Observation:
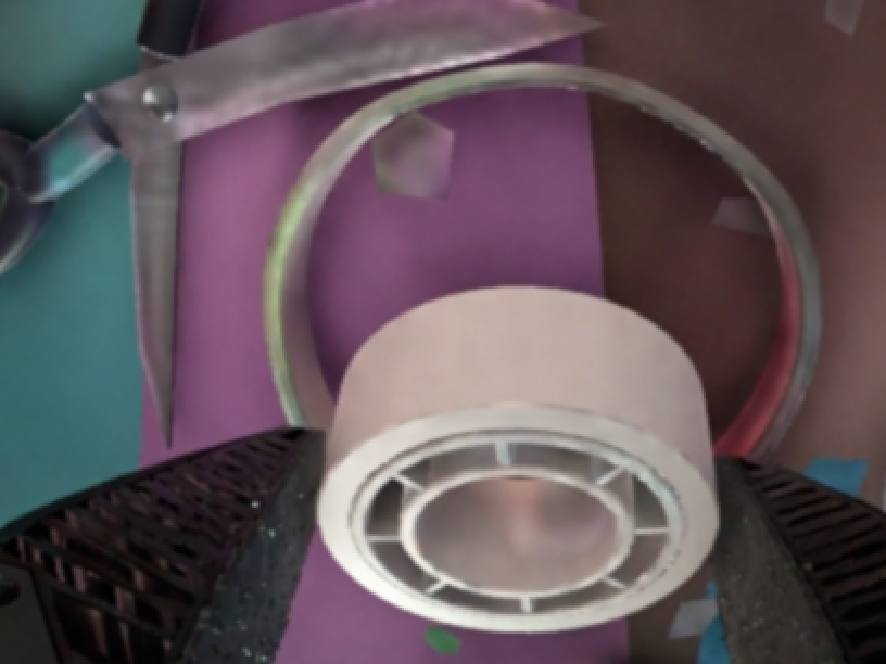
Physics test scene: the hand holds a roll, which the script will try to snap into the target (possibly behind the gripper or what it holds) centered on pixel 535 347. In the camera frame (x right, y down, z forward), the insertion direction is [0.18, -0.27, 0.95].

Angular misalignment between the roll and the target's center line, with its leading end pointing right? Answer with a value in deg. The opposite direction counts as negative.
-6
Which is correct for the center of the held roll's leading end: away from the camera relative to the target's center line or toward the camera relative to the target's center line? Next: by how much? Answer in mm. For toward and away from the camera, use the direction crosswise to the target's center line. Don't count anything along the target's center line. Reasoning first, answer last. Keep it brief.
Leading end at [521, 421], target at [535, 347]
Gap along the axis ≈ 12.3 mm
Pushed straight in, it lands at [529, 380]
Its miss has a component of 33.5 px away from the camera
Scale that way ≈ 5.79 px/mm
Offset = 33.5 / 5.79 = 5.8 mm
Answer: away, 5.8 mm
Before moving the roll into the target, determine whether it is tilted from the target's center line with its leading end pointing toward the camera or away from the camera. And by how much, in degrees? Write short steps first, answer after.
If it were straight, the roll would be seen about 31° from end-on
It's seen about 49° from end-on
Its rear end leans 49 - 31 = 18° away from the camera, so its leading end points toward the camera
Answer: toward, 18 degrees
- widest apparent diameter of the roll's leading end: 364 px
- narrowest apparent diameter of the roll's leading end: 239 px
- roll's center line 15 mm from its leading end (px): [518, 505]
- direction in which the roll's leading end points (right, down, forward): [0.10, -0.56, 0.82]
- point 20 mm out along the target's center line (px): [523, 414]
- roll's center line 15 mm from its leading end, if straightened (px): [510, 479]
